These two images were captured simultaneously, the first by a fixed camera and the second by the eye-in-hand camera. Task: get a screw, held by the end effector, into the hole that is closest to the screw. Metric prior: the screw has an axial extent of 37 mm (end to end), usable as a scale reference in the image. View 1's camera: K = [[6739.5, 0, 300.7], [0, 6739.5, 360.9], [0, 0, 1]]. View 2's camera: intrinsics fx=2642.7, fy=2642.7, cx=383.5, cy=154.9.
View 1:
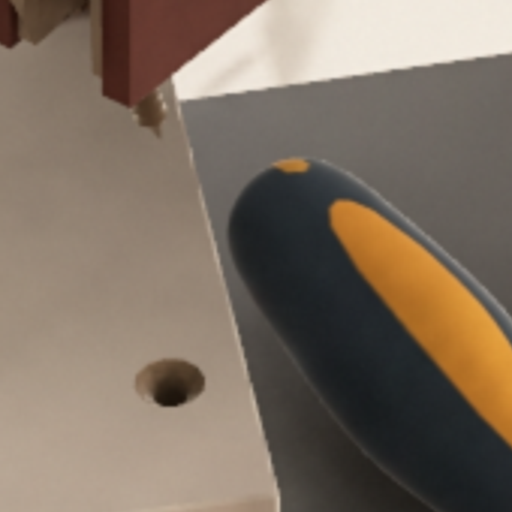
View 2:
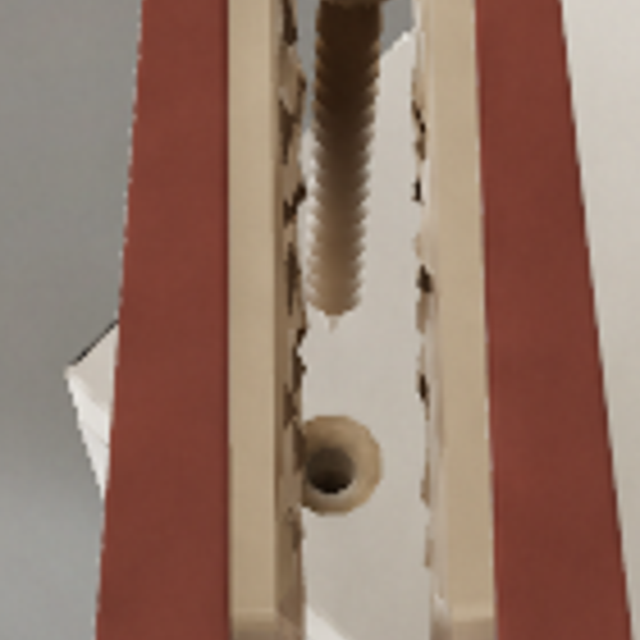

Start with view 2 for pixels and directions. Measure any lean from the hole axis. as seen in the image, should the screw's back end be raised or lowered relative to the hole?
it should be lowered.
